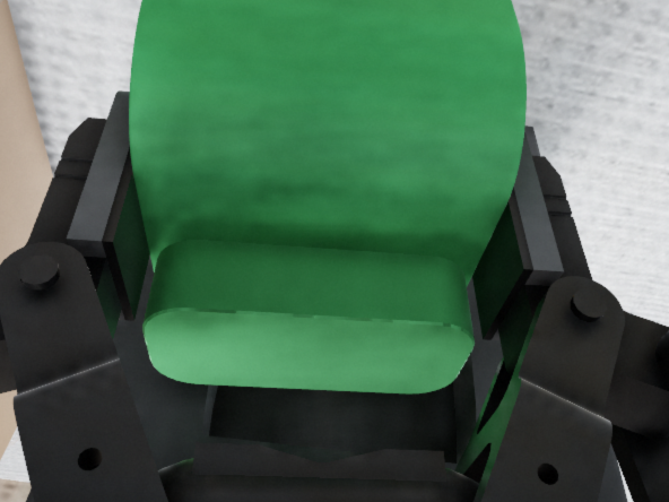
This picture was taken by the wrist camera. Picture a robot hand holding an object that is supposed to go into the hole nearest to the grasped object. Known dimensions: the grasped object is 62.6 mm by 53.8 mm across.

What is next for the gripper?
Tilt the object's tail end 5.4° away from the viewer, pivoting on its leading end. Roll it 4.4° clockwise, as seen from its tail end. Shift the object 12 mm to the right and 4 mm toward the viewer. Then slide it straight in.

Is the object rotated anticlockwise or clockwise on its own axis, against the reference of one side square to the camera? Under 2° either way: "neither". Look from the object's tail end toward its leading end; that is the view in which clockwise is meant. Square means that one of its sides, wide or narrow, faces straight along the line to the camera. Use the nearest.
Anticlockwise

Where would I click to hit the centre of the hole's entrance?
[347, 347]

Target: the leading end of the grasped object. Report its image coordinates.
[308, 283]

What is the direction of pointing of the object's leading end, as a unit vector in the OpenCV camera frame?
[-0.12, 0.60, 0.79]

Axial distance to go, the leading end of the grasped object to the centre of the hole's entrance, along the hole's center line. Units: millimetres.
17 mm

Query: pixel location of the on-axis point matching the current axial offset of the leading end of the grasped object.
[356, 305]

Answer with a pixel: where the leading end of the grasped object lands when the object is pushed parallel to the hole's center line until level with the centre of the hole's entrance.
[302, 326]
